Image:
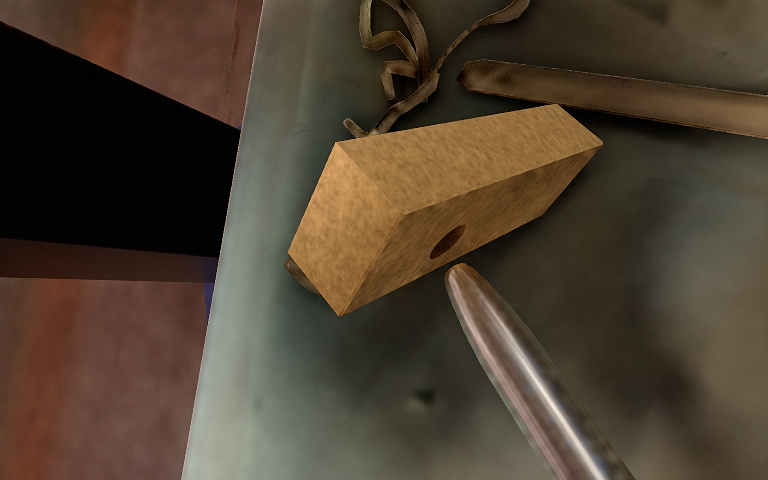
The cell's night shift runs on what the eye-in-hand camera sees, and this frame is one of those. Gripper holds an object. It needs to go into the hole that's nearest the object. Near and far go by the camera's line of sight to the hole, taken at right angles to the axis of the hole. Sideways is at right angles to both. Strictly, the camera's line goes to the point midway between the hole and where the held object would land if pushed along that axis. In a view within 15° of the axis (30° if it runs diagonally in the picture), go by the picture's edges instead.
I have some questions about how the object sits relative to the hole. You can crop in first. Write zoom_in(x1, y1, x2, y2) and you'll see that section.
zoom_in(320, 150, 550, 380)
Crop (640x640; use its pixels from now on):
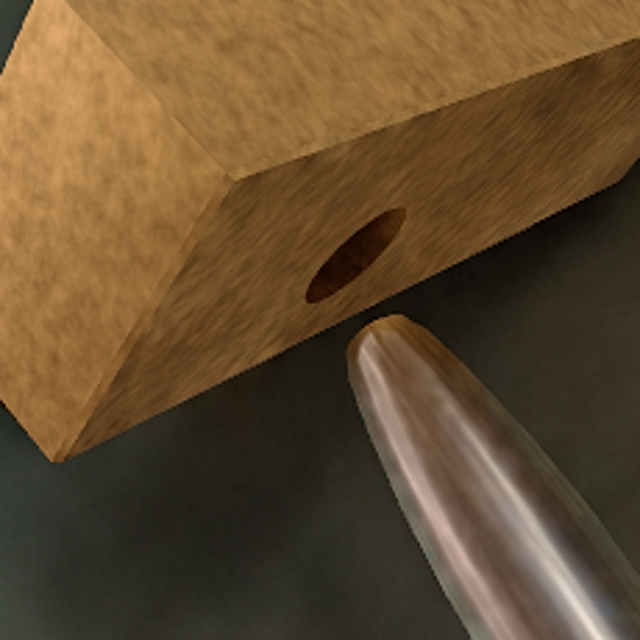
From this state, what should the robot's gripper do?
Swing the object's back end 9° right and 11° farther from the camera, pivoting on its leading end. Shift the object 4 mm right and 1 mm closer to the camera. Then guide it straight in.
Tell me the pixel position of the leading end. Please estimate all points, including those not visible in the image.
[373, 331]
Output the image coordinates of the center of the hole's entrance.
[356, 256]
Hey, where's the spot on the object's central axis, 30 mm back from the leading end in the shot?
[554, 610]
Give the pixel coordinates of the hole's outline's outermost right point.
[405, 209]
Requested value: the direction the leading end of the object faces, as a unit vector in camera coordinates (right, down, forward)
[-0.44, -0.75, 0.50]
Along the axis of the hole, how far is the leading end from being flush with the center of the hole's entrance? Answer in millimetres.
6 mm
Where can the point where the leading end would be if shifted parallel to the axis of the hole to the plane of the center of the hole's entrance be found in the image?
[329, 285]
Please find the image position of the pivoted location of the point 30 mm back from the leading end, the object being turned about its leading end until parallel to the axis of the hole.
[605, 579]
